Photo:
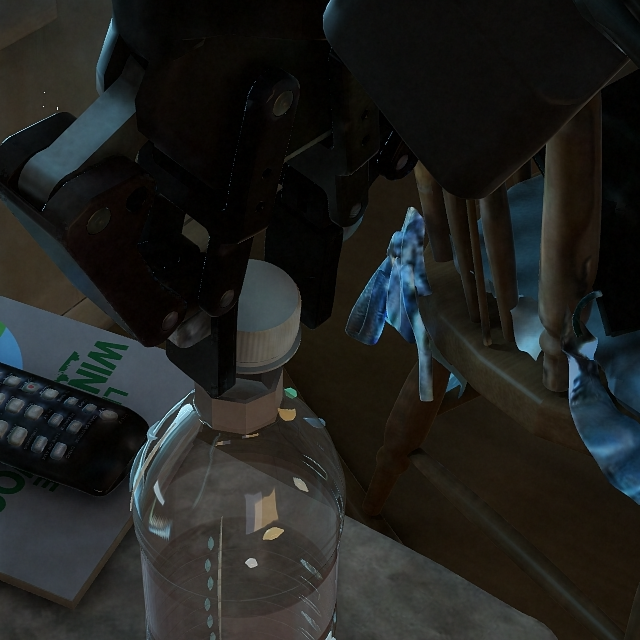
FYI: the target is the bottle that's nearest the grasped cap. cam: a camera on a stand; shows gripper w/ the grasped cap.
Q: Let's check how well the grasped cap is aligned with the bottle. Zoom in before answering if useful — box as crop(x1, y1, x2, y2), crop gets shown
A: crop(150, 260, 330, 440)
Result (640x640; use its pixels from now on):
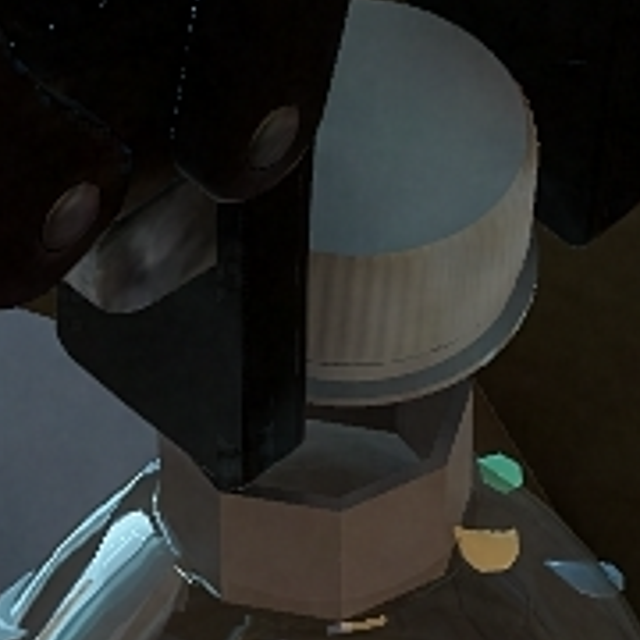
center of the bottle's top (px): (316, 401)
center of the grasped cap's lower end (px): (342, 257)
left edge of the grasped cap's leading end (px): (146, 252)
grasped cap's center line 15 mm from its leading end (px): (352, 128)
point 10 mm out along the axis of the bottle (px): (315, 305)
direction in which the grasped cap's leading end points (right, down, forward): [-0.09, 0.66, 0.74]
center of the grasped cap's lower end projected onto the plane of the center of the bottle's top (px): (343, 305)

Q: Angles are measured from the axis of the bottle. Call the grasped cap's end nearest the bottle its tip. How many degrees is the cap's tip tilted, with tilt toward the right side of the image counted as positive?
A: -2.8°

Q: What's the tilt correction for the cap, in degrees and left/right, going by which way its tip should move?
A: 2.8° right

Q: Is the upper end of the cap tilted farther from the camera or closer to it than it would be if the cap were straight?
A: closer

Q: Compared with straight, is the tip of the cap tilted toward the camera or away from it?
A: The tip is tilted 7.7° away from the camera.

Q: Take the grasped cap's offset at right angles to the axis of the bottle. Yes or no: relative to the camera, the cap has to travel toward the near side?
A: Yes

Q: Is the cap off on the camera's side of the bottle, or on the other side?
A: the other side
